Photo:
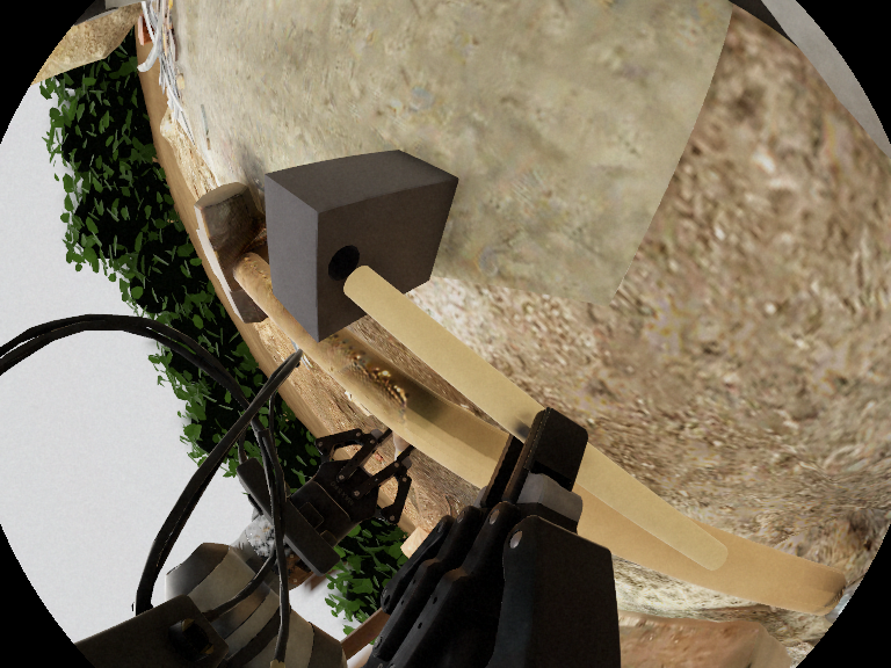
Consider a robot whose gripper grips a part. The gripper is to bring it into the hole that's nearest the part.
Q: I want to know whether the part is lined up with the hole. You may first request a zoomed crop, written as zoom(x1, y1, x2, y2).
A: zoom(310, 220, 470, 380)
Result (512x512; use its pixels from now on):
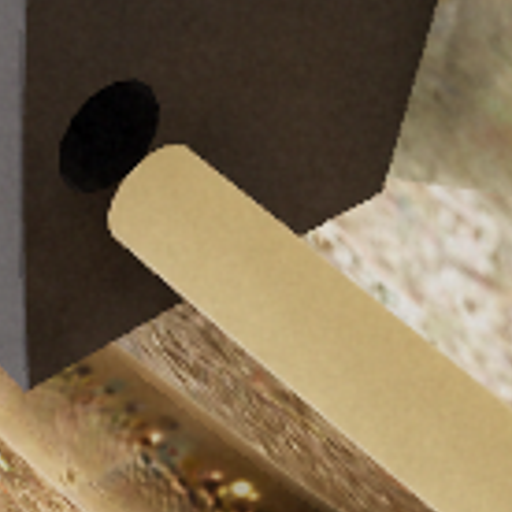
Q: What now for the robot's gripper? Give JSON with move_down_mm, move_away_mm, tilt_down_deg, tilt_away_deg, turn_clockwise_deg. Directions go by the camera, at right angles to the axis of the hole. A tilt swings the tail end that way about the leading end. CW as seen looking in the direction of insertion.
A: {"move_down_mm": -2.0, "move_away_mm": -6.8, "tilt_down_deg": 1, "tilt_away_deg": -13, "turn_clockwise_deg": 0}
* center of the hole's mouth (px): (109, 137)
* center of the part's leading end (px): (141, 184)
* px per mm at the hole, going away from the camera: 5.1
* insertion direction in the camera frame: [-0.75, -0.59, 0.30]
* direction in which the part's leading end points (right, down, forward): [-0.78, -0.62, 0.07]
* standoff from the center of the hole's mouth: 0.0031 m
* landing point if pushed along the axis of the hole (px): (125, 171)
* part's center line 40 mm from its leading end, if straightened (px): (378, 379)
